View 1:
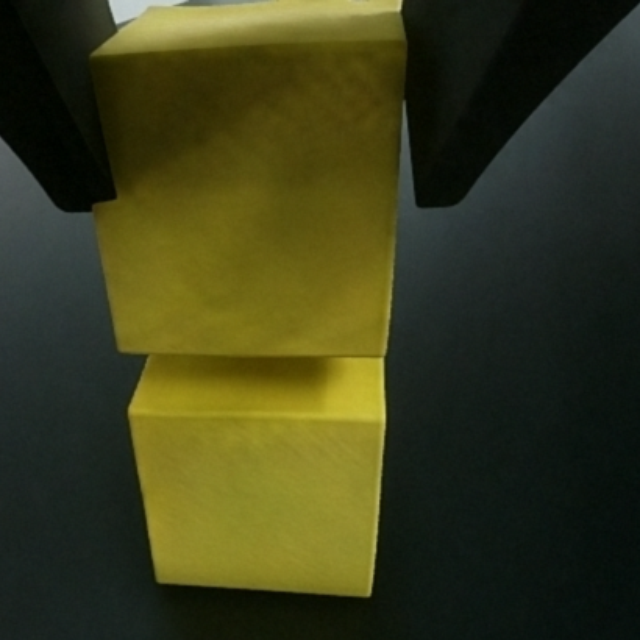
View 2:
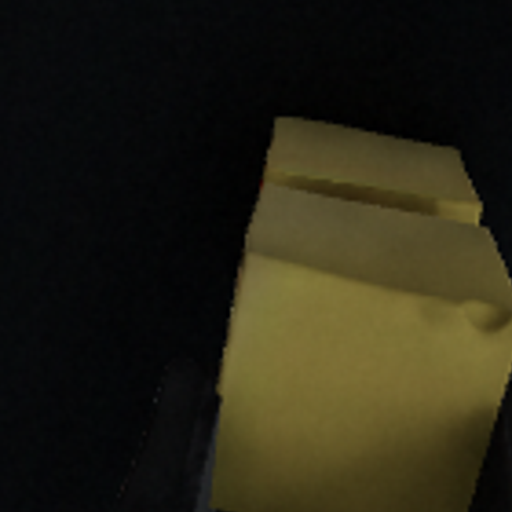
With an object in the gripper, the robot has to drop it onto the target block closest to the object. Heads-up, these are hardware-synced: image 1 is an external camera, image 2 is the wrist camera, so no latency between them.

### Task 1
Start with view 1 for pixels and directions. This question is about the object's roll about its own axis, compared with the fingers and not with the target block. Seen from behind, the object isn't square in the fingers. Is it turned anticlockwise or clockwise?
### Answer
clockwise
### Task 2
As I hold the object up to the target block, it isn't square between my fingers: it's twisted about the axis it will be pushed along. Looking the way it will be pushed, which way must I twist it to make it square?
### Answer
Counterclockwise
